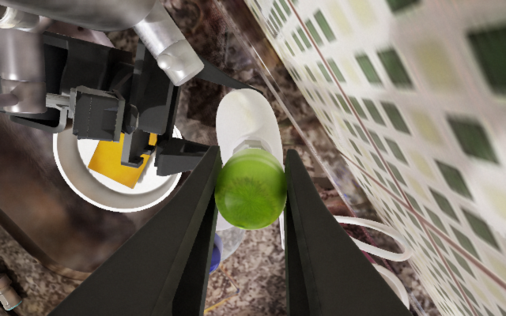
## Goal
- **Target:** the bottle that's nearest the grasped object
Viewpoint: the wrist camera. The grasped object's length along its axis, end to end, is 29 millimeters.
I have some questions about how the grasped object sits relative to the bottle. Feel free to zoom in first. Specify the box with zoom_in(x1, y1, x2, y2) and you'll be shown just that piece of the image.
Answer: zoom_in(200, 120, 310, 230)
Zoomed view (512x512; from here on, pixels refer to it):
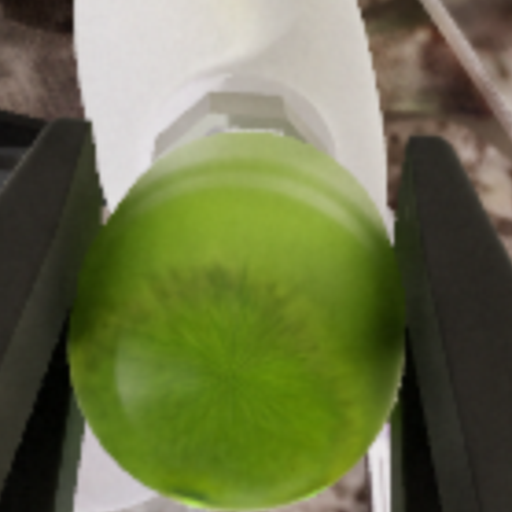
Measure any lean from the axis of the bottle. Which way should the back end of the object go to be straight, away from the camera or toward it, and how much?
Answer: Away from the camera, 4 degrees.
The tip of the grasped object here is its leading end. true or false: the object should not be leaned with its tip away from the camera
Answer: true
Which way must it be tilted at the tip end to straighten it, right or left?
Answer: left
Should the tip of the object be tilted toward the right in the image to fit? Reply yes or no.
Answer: no
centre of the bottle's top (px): (241, 206)
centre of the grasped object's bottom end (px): (247, 274)
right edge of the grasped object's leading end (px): (395, 270)
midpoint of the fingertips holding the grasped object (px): (248, 173)
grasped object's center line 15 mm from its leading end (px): (240, 321)
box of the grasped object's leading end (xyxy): [102, 129, 394, 414]
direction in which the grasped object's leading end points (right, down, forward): [0.04, -0.18, 0.98]
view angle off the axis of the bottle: 16°
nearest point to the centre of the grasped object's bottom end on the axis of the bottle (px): (243, 277)
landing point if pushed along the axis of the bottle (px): (244, 204)
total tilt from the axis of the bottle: 5°
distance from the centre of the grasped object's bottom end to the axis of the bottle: 0 mm
